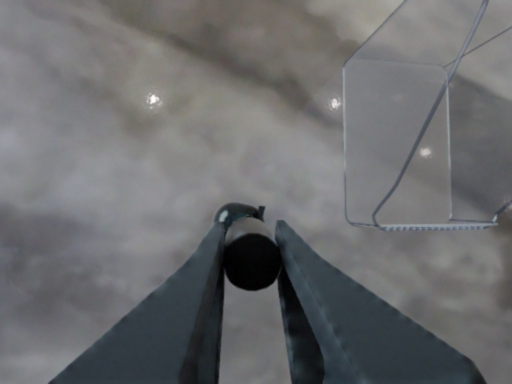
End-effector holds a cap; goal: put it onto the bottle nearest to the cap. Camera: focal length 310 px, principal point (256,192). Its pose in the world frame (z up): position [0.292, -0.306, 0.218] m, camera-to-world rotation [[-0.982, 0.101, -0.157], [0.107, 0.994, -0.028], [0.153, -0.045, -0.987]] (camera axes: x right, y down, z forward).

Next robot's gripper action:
Swing the cap's back end 6° right and 3° up in the image, pivoting on its leading end. Move the cap 0.14 cm right and 0.30 cm up in the image. Then slide it straight on.
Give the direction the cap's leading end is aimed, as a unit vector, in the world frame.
[-0.11, -0.04, -0.99]
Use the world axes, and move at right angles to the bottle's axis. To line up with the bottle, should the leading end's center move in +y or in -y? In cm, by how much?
-y, 0.28 cm
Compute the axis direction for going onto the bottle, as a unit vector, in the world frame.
[0.00, 0.00, -1.00]
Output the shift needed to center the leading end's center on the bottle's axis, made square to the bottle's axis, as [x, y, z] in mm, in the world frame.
[-1.7, -2.8, 0.0]
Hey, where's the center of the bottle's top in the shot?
(250,232)
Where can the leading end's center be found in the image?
(248,239)
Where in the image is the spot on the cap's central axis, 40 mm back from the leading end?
(252,259)
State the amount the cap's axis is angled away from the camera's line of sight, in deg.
9°
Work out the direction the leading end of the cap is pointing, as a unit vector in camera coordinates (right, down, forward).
[-0.05, -0.01, 1.00]
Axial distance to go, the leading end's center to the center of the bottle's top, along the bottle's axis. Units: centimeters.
Unclear when looking along the axis: roughly 0.00 to 1.20 cm. A look from the side would help.
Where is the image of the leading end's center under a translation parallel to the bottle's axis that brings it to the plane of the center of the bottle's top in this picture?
(247,239)
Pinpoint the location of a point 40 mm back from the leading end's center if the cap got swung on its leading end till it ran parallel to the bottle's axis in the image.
(264,253)
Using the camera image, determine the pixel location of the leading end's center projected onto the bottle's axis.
(251,233)
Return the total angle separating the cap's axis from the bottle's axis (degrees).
6°
